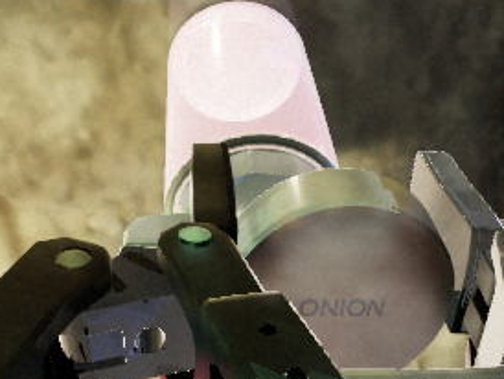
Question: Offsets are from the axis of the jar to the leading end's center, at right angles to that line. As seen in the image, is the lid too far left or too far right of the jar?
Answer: Too far right

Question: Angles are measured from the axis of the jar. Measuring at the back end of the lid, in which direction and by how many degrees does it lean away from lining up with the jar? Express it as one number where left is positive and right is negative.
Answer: -2°

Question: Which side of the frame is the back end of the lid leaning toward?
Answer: Right

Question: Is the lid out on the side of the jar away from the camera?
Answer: No

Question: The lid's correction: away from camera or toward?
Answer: Away from the camera.

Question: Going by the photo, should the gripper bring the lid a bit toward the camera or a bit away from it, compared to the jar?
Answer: A bit away from the camera, 10.0 mm.

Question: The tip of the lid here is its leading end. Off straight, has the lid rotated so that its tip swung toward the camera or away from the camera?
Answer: Away from the camera
